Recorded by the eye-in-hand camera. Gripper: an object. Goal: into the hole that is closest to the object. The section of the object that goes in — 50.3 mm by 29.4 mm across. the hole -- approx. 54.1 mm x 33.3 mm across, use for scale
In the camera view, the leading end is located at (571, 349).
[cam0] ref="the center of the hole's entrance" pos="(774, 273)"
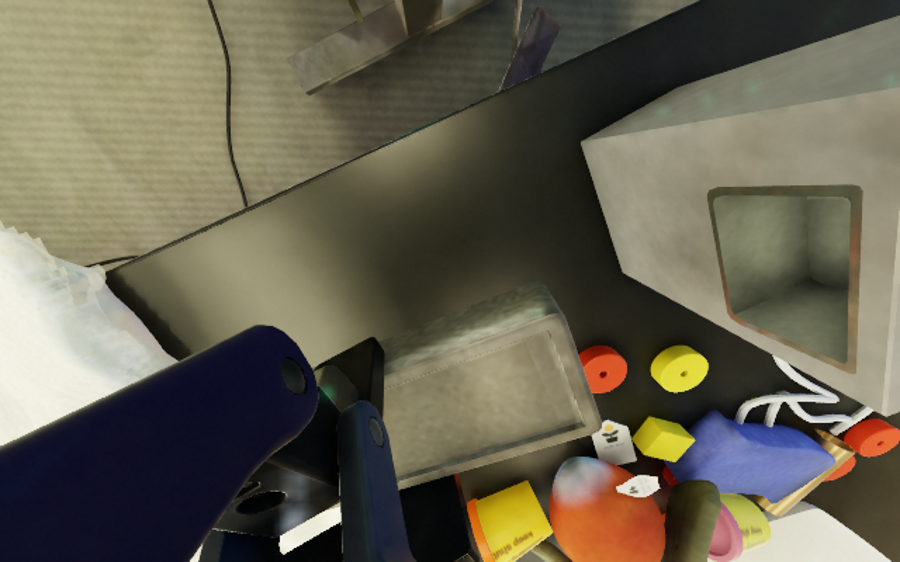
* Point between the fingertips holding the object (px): (390, 410)
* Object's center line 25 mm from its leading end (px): (500, 372)
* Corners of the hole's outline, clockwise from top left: (710, 188), (850, 198), (847, 370), (731, 314)
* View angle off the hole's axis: 54 degrees
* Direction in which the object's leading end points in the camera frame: [0.91, -0.36, -0.22]
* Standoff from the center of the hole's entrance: 0.063 m
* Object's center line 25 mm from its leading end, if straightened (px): (503, 381)
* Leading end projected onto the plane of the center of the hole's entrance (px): (767, 258)
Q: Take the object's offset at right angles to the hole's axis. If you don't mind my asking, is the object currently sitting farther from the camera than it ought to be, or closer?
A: closer
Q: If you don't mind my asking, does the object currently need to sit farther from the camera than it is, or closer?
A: farther
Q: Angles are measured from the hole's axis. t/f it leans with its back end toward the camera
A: false
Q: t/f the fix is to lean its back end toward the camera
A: true
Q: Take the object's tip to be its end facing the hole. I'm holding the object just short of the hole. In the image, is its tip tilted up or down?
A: Down
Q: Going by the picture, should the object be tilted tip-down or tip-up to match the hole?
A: tip-up
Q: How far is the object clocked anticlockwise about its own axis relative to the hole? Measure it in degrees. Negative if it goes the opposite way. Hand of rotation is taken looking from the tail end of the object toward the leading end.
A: 1
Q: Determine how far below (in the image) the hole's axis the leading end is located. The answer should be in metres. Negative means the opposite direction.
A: -0.004
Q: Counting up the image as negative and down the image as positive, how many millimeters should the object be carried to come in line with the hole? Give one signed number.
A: +4 mm
